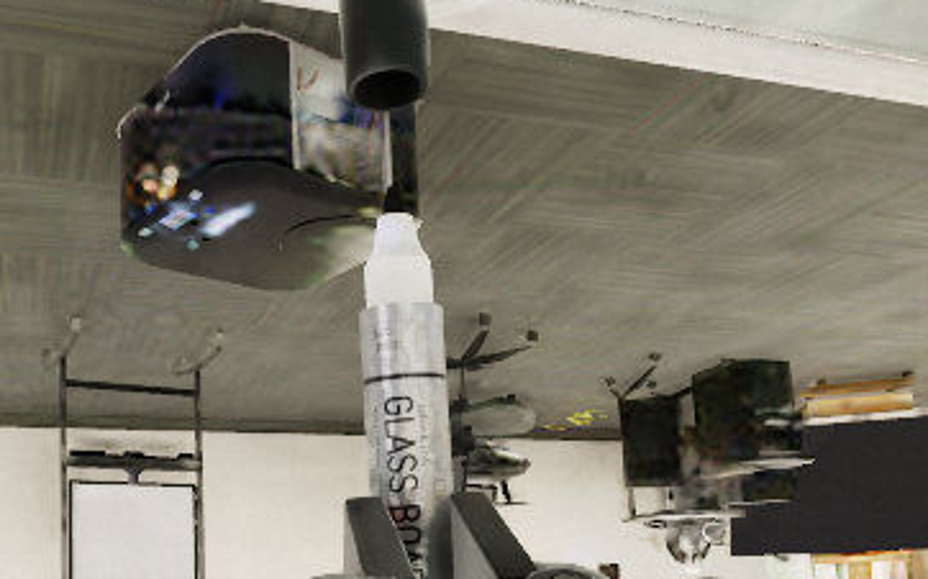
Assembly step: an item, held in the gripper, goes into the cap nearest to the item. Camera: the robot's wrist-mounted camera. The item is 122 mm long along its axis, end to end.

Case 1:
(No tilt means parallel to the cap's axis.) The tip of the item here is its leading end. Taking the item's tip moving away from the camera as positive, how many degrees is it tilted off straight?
-6°
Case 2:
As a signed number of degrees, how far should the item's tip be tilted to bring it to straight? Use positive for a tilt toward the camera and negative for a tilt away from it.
-6°
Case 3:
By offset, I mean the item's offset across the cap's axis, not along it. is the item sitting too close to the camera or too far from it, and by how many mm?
too close to the camera, 2 mm
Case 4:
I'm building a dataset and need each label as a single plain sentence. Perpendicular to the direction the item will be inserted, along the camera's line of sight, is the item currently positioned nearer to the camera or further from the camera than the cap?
It is positioned nearer to the camera.
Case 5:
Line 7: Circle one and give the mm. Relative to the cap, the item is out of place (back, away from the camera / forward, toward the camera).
Forward, toward the camera, 2 mm
